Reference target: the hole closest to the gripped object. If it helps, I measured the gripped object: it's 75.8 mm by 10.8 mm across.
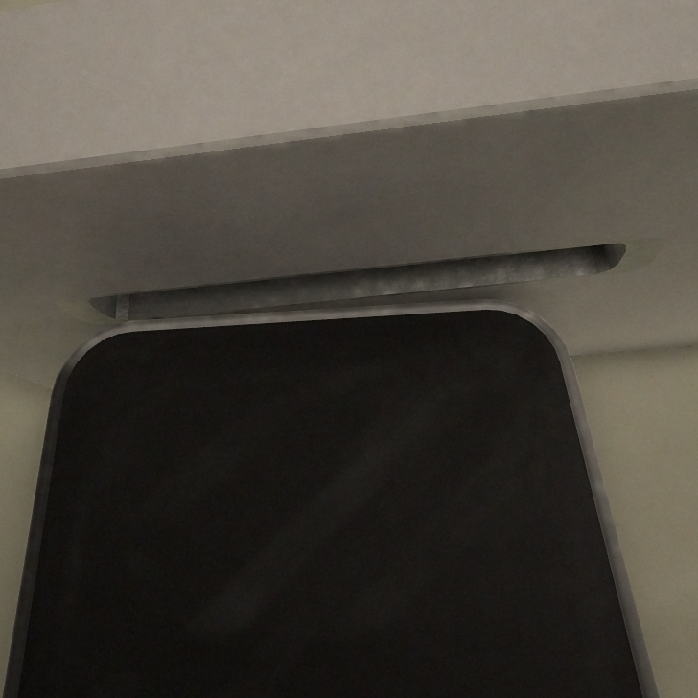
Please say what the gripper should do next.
Swing the gripped object's back end 7 degrees further from the camera, pivoting on its leading end. Roll it 7 degrees anticlockwise, as seen from its back end. Shift the gripped object 6.1 mm to the right and 9.5 mm nearer to the camera. Then guide it straight in.
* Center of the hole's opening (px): (348, 285)
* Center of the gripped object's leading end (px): (309, 318)
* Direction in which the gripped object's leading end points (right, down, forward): [-0.05, -0.85, 0.53]
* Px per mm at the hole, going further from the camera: 2.4
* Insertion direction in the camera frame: [-0.05, -0.91, 0.42]
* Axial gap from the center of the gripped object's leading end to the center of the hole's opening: 1.6 mm
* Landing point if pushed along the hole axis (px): (309, 308)
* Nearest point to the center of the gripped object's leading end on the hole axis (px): (348, 295)
